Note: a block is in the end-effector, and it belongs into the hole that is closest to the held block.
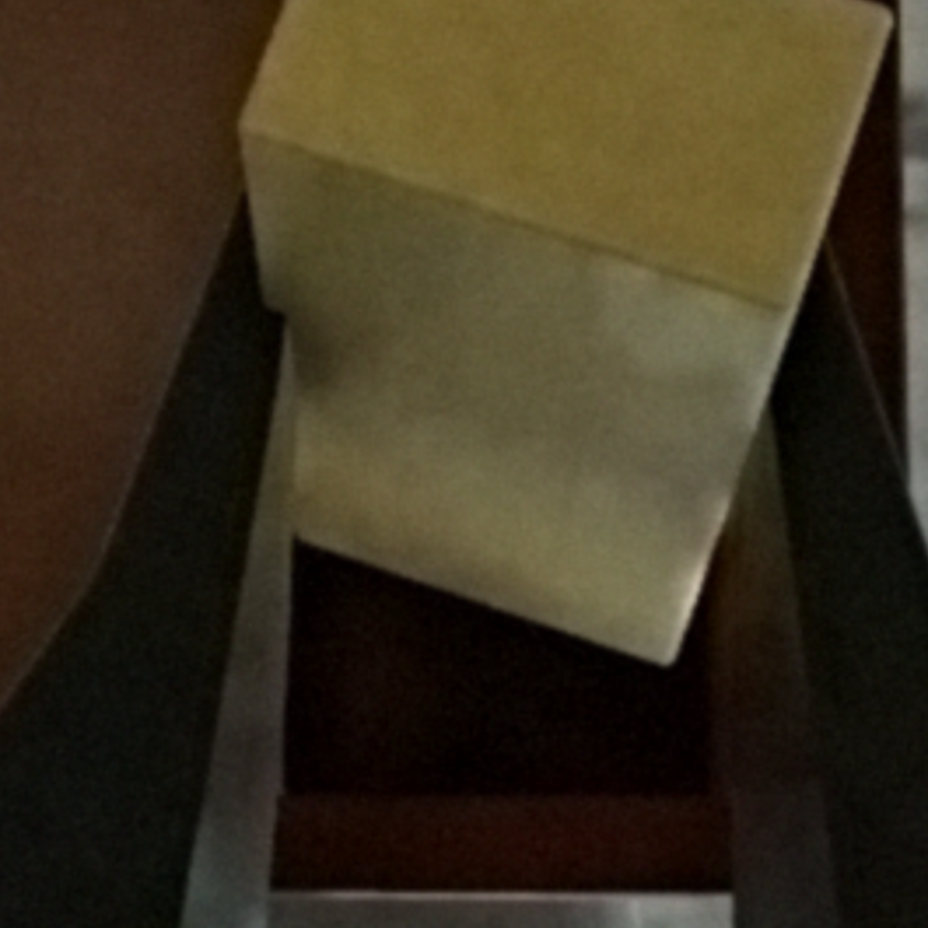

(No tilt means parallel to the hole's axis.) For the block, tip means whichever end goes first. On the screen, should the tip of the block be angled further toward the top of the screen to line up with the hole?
Yes

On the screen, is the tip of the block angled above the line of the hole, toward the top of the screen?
No

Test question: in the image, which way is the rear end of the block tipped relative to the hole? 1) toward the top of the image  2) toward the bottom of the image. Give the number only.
1

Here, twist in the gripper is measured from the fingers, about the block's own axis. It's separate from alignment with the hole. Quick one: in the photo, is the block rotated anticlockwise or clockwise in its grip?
It's rotated clockwise in its grip.

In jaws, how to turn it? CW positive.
-17°

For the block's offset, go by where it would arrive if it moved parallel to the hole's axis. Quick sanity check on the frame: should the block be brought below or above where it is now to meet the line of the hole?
Below

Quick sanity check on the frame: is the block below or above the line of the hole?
Above

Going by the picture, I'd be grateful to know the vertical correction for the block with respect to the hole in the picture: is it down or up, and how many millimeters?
Down, 8.4 mm

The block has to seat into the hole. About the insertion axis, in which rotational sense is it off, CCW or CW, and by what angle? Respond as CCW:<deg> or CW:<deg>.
CW:19

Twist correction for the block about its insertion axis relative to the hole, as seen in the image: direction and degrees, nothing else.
counterclockwise 19°

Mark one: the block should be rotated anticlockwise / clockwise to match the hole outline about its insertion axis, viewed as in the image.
anticlockwise

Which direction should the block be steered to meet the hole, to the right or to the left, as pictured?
It should be steered to the left.

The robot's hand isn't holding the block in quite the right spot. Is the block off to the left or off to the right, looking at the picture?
It's off to the right.

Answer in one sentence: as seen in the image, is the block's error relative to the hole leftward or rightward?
Its error is rightward.
